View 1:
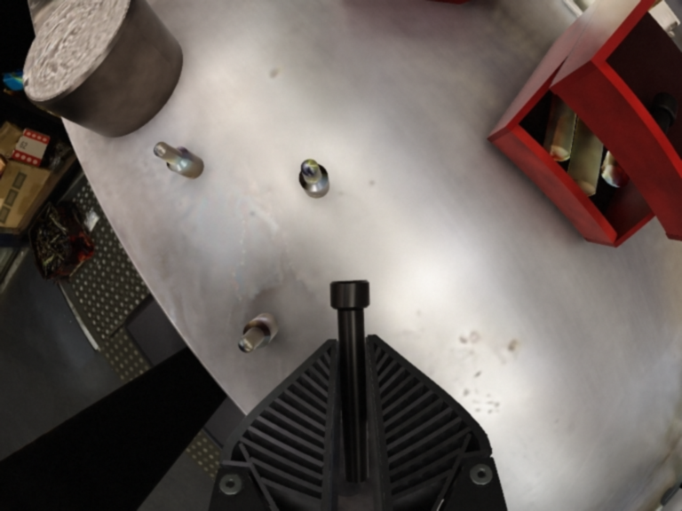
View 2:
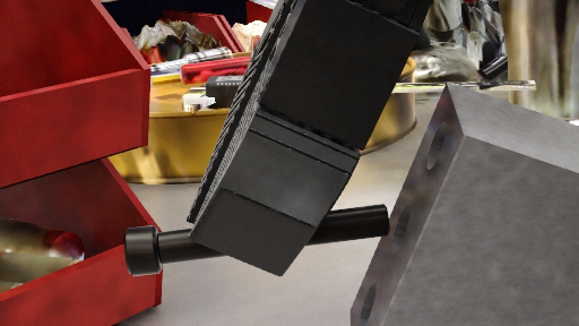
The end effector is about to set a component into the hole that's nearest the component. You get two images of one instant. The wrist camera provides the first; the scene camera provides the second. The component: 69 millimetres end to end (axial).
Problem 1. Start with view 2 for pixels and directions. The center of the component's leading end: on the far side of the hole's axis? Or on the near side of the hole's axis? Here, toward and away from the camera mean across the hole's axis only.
Far side
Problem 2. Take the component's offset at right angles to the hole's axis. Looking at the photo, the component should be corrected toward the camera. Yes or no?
Yes
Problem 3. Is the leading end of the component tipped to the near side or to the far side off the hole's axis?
Near side
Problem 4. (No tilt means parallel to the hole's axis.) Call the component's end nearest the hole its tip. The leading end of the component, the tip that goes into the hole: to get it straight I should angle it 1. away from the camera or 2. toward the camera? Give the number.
1
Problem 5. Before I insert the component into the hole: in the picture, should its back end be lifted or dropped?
Lifted
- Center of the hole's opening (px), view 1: [346, 481]
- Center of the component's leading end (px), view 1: [356, 477]
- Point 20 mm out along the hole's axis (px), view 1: [348, 451]
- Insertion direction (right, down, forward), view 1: [-0.01, 0.93, 0.37]
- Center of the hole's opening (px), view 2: [400, 228]
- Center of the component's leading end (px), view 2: [387, 219]
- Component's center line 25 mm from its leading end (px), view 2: [293, 231]
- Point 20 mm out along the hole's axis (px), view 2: [328, 205]
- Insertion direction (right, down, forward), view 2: [0.95, 0.31, 0.08]
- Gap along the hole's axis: 3.5 mm
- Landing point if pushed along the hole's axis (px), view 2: [399, 223]
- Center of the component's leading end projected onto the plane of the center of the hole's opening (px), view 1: [356, 482]
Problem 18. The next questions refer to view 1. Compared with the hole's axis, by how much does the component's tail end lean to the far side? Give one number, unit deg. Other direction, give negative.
25
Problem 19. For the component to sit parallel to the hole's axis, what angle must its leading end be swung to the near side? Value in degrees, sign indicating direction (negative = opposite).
-25
